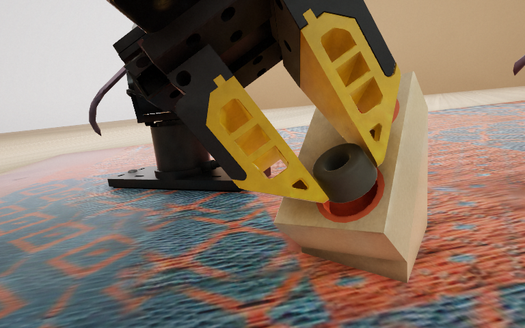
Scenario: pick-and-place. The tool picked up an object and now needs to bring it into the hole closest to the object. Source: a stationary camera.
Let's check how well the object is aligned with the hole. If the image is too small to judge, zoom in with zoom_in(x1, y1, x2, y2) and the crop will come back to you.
zoom_in(290, 120, 420, 250)
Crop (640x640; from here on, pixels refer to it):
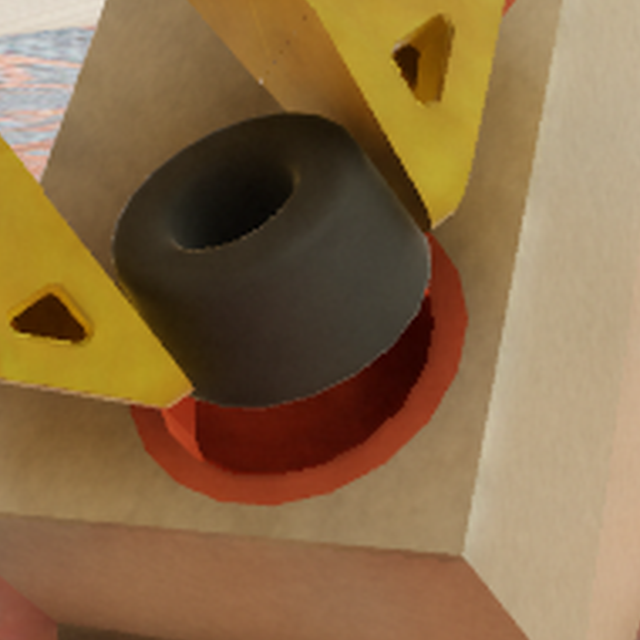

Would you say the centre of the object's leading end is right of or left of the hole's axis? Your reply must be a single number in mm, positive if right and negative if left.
+3

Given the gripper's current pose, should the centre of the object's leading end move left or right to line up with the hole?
Left

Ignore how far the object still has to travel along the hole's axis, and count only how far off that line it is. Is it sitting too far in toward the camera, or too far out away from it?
Too far in toward the camera

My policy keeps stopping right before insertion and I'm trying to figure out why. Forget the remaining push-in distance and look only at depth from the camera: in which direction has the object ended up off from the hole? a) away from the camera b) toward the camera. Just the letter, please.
b

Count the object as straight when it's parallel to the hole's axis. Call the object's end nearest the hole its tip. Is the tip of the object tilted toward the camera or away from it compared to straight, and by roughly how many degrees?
Toward the camera, 11°

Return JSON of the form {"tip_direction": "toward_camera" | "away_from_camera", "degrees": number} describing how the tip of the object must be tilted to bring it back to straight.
{"tip_direction": "away_from_camera", "degrees": 11}
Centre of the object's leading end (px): (294, 307)
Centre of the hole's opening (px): (286, 345)
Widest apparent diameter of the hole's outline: 294 px
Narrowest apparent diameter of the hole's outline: 227 px
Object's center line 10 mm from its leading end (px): (245, 228)
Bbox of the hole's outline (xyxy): [155, 225, 434, 476]
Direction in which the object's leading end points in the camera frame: [0.54, 0.72, 0.43]
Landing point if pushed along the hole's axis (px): (316, 336)
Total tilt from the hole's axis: 12 deg
